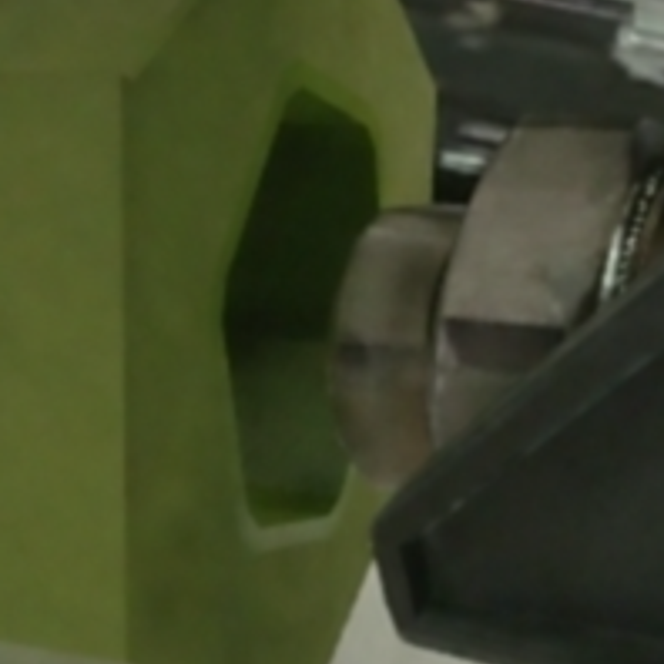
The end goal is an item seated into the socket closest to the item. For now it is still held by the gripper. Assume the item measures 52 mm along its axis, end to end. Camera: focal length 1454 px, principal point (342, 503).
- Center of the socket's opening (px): (316, 317)
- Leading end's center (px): (387, 342)
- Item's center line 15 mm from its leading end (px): (536, 357)
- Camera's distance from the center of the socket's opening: 14.6 cm
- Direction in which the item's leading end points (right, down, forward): [-0.88, -0.14, 0.46]
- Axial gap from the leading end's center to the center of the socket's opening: 0.9 cm
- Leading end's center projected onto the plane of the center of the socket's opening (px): (300, 334)
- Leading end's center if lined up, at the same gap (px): (401, 325)
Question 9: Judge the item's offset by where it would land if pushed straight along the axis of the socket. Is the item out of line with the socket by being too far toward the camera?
Yes
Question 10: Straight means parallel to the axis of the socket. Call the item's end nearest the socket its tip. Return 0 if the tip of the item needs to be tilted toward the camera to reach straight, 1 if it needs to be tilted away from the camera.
0
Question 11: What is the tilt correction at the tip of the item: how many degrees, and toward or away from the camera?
8.8° toward the camera
